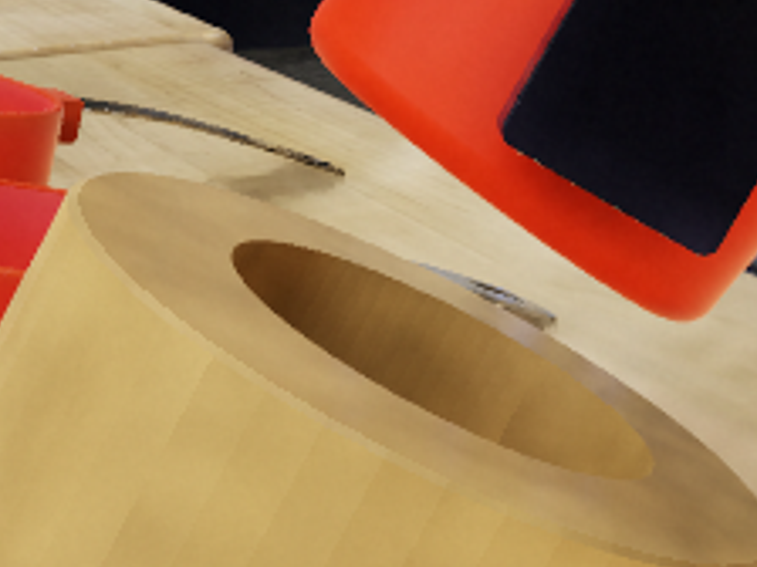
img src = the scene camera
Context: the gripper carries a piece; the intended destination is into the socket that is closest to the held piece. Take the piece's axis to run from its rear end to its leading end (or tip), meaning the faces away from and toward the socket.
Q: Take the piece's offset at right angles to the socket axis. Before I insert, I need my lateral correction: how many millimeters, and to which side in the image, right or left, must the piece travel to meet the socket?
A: 4.1 mm, right
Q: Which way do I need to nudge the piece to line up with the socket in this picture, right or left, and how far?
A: Right, 4.1 mm
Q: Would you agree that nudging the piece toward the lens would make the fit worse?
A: Yes
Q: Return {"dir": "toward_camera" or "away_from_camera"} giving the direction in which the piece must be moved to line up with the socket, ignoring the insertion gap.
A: {"dir": "away_from_camera"}
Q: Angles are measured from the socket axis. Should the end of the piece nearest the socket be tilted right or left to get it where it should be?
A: right
